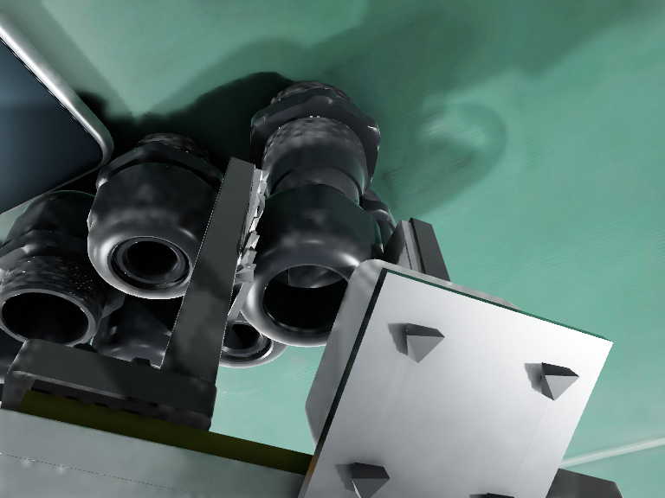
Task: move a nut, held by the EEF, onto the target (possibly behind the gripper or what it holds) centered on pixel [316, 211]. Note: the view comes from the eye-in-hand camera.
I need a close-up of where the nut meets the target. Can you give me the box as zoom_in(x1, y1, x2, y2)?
zoom_in(190, 110, 430, 350)
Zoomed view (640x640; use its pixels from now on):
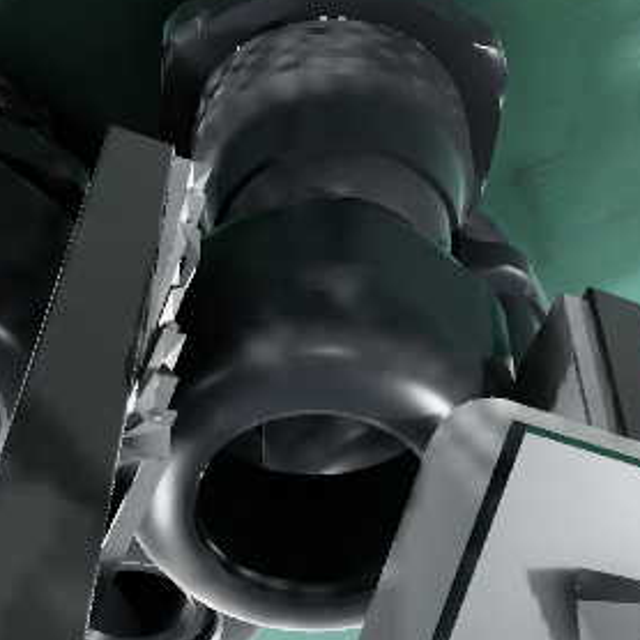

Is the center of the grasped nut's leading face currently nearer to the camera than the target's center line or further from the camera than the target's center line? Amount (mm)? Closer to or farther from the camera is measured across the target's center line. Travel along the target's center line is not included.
further, 6.9 mm

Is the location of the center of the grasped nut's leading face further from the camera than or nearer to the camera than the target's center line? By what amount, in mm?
further, 6.9 mm
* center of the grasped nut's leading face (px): x=315, y=352
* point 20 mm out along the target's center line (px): x=346, y=404
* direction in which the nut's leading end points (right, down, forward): [-0.03, -0.58, 0.81]
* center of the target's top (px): x=338, y=271

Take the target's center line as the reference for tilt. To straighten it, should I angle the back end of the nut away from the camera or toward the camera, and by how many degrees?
Away from the camera, 9 degrees

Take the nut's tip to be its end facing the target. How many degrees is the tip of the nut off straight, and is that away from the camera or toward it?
9°, away from the camera
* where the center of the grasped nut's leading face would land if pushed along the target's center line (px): x=314, y=320
